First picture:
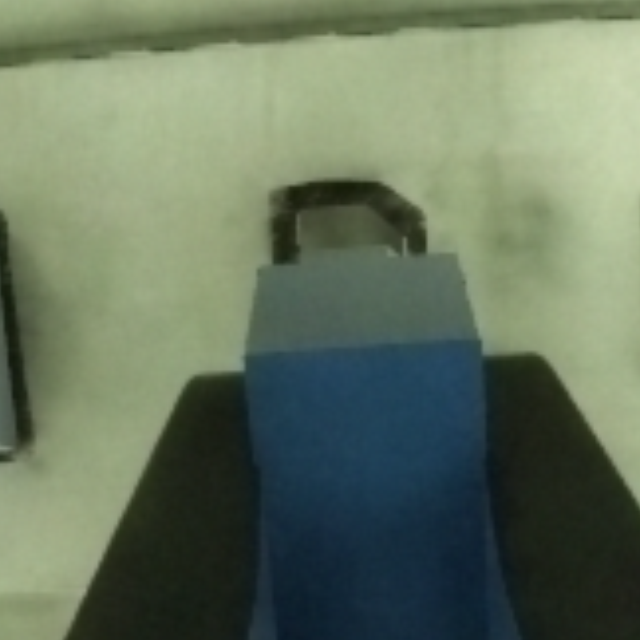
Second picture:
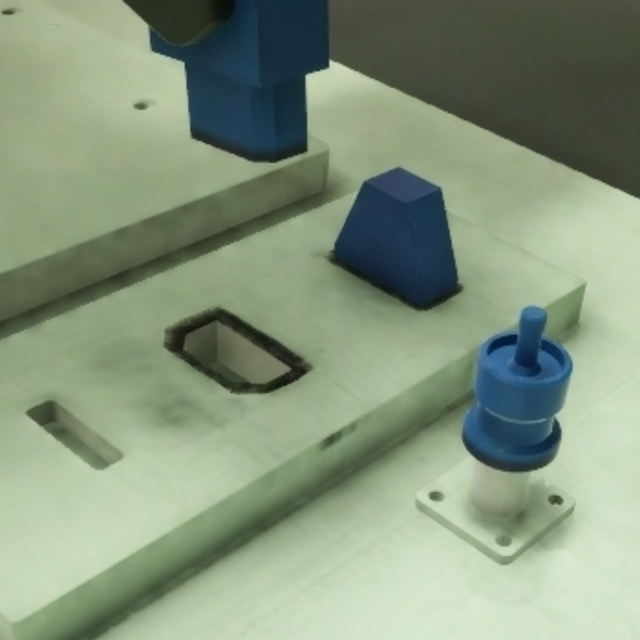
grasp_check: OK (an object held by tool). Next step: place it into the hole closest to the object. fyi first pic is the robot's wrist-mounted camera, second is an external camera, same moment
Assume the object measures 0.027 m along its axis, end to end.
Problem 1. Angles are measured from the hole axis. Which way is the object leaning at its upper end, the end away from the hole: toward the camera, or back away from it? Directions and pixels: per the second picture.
Back away from it

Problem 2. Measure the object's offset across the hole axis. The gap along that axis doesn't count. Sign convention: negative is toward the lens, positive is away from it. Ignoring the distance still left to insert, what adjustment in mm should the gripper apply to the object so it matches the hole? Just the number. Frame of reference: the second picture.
2

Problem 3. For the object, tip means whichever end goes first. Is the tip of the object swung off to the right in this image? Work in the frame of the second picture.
Yes.

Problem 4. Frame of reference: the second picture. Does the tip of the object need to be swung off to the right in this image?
No.

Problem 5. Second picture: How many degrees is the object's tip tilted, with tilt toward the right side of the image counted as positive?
3.1°

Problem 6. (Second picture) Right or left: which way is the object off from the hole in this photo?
It's off to the right.
